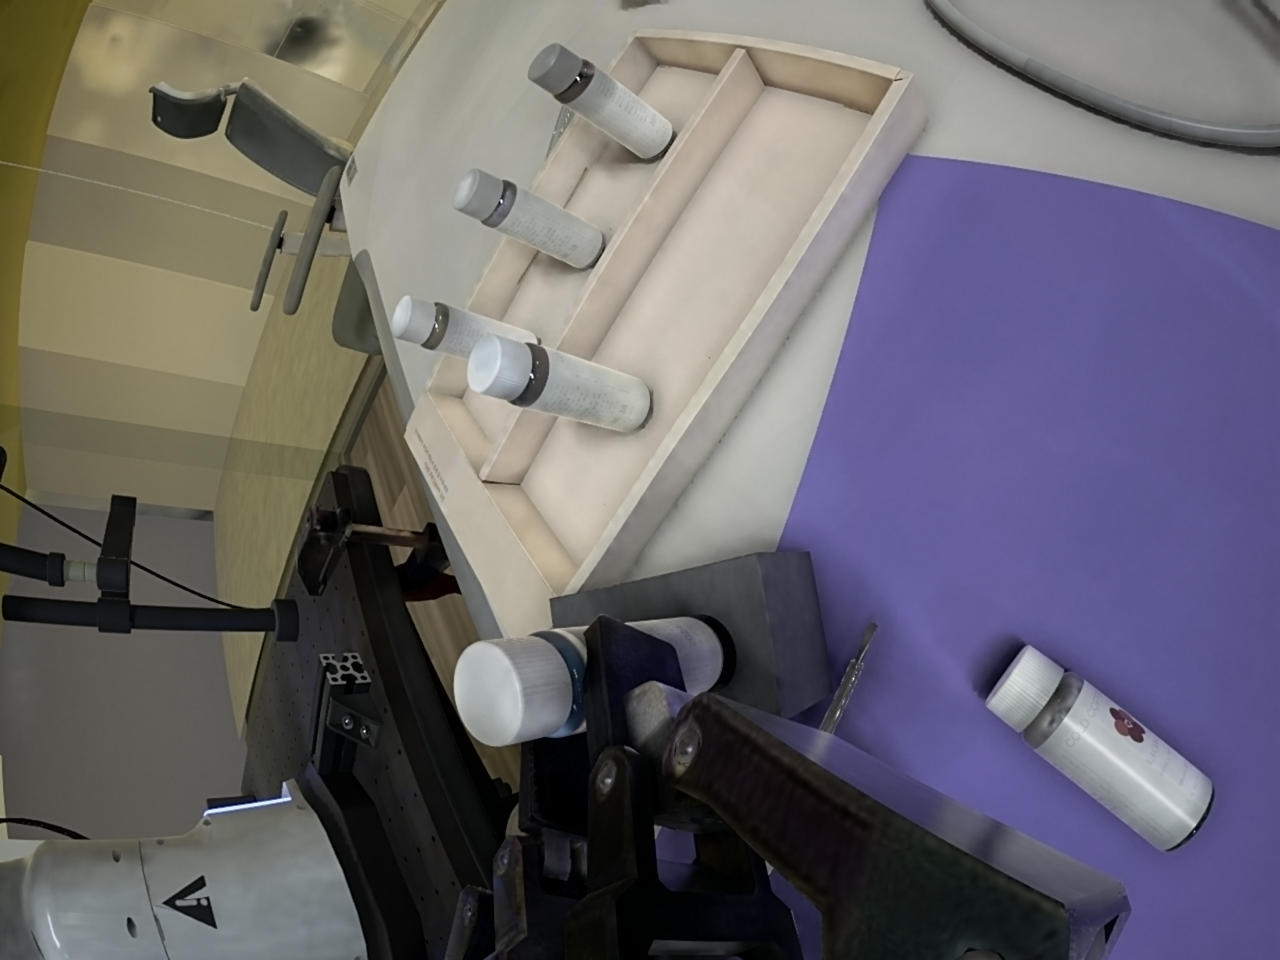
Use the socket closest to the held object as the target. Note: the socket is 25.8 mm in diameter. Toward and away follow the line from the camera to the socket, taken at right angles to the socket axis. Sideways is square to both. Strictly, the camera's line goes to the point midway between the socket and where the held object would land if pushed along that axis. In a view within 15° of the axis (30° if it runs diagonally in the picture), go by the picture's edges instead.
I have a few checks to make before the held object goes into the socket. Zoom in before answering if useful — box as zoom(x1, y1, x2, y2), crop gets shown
zoom(430, 450, 860, 880)
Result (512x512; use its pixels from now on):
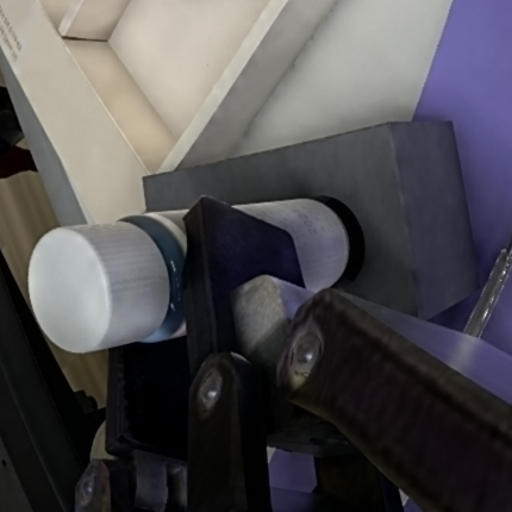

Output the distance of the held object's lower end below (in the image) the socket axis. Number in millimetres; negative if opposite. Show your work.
Leading end at (310, 245), socket at (321, 244)
Gap along the axis ≈ 4.9 mm
Pushed straight in, it lands at (321, 242)
Its miss has a component of 2.0 px toward the top of the picture
Scale that way ≈ 3.84 px/mm
Offset = 2.0 / 3.84 = 0.5 mm
So: -0.5

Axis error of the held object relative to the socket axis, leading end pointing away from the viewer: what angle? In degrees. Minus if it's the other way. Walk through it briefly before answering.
If it were straight, the held object would be seen about 37° from end-on
It's seen about 31° from end-on
Its back end leans 37 - 31 = 6° toward the viewer, so its leading end points away from the viewer
So: 6
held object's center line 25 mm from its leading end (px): (253, 257)
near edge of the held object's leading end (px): (350, 235)
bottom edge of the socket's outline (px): (333, 292)
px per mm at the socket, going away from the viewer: 3.2
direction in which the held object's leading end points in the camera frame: [0.57, 0.15, 0.80]
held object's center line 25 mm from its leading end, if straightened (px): (244, 260)
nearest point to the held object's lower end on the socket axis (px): (310, 247)
